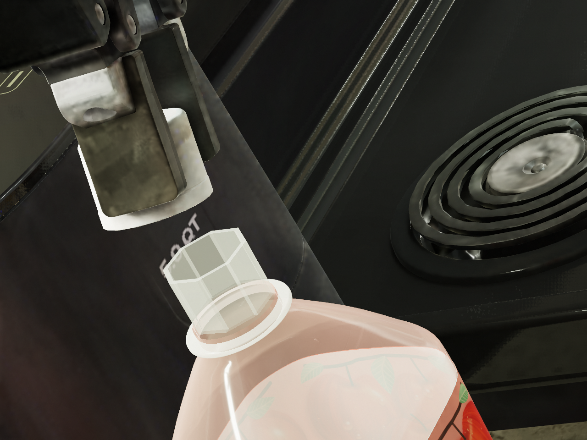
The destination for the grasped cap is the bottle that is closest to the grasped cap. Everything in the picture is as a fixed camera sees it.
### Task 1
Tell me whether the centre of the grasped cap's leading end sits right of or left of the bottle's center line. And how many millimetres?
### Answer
4.5 mm left
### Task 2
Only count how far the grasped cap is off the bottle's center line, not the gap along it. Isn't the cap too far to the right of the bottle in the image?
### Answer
No
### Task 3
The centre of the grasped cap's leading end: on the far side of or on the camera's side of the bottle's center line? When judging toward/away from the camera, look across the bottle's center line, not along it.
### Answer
camera's side
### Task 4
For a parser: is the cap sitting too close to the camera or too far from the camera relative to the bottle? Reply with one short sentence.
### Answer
It is too close to the camera.
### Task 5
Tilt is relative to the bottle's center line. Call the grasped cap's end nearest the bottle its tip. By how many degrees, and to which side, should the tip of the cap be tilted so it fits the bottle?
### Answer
11° to the right
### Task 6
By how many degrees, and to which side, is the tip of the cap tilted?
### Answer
11° to the left
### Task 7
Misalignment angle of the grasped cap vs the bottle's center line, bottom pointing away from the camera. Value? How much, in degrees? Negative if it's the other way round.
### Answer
-11
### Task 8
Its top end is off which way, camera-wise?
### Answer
Away from the camera.
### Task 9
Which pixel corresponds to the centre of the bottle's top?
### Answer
(204, 255)
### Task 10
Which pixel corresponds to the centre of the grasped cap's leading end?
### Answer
(158, 209)
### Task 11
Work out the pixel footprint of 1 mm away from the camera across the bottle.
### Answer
1.6
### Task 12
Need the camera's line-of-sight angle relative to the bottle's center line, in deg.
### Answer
65
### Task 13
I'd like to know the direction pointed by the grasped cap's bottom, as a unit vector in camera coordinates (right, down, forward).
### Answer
[0.30, 0.93, 0.23]
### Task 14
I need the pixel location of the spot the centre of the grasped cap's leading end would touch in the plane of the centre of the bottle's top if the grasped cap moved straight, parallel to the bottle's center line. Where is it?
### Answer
(193, 269)
